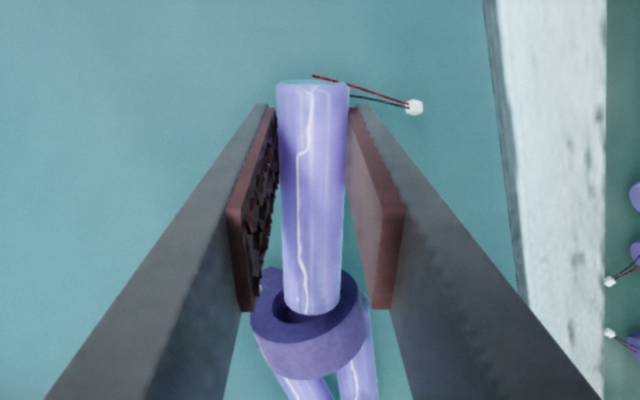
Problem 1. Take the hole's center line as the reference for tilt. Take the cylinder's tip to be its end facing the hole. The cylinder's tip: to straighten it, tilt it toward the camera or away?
Toward, by 4°.
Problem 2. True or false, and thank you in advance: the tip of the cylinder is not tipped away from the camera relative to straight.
False
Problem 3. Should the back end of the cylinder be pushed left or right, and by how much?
Left, 14°
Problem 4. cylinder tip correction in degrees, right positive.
14
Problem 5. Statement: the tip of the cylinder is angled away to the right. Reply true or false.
false
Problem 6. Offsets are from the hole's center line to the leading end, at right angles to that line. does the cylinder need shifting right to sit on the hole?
no
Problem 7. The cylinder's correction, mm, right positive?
-3 mm
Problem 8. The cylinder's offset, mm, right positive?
3 mm
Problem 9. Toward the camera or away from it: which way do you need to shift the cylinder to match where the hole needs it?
Away
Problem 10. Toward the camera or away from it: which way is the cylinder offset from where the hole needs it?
Toward
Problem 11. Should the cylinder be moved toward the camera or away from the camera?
away from the camera
